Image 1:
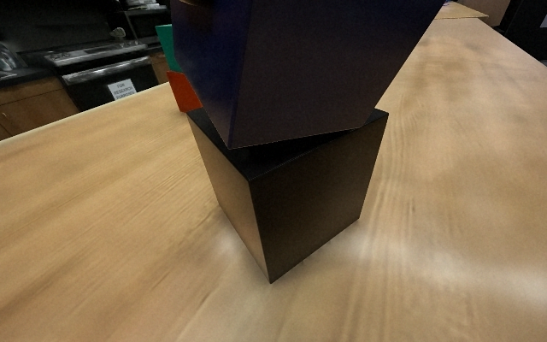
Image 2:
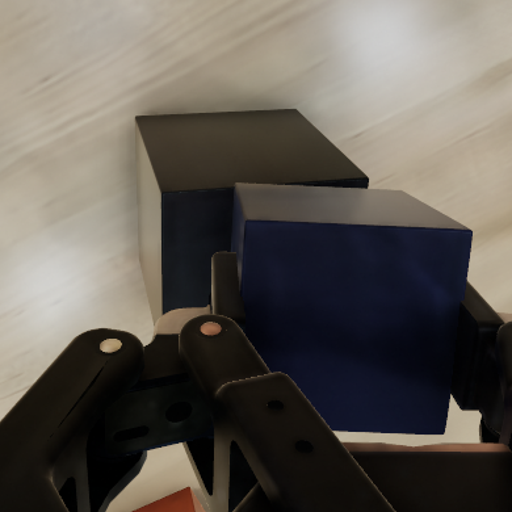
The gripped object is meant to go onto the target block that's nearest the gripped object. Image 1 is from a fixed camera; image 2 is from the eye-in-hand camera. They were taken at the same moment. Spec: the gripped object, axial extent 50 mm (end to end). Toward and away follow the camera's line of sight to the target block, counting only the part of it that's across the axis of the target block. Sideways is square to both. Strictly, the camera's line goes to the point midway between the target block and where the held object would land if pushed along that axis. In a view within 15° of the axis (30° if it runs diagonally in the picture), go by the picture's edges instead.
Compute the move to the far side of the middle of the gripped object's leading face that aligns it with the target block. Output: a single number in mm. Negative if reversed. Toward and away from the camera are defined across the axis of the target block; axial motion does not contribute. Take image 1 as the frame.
15.2
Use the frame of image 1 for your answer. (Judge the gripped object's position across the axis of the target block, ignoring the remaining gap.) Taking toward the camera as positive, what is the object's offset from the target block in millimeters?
15.2 mm
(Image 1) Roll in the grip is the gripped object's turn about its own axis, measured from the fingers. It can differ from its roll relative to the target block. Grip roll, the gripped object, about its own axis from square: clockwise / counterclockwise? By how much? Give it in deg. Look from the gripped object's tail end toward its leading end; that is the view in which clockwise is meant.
2 degrees clockwise
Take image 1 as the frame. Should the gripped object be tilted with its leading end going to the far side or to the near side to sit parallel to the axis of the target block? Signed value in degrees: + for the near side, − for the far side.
7
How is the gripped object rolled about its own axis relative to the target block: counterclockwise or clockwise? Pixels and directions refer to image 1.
clockwise
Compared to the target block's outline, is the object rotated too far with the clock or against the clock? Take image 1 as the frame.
with
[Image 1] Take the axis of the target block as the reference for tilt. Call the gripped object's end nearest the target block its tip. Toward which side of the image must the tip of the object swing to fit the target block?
Right
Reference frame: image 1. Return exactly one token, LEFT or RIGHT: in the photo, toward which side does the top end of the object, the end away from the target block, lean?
RIGHT
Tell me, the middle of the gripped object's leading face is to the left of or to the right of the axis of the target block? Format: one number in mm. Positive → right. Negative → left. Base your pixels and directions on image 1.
-3.2
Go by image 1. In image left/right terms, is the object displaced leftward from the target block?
Yes
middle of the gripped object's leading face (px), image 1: [268, 93]
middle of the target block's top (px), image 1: [277, 111]
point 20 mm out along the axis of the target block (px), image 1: [274, 62]
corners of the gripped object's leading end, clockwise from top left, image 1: [173, 58], [287, 65], [361, 128], [228, 150]
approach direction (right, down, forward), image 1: [0.07, 0.77, 0.63]
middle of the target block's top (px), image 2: [262, 276]
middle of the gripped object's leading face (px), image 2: [312, 266]
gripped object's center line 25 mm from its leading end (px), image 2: [327, 295]
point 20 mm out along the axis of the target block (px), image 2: [281, 313]
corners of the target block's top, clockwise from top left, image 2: [159, 192], [371, 177], [344, 343], [162, 366]
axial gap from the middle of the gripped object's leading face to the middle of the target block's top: 13.4 mm
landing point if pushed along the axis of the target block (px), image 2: [297, 243]
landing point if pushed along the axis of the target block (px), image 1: [271, 128]
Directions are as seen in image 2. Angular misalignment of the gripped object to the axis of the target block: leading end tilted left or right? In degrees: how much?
3 degrees right
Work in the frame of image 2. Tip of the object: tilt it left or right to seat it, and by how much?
Left by 3°
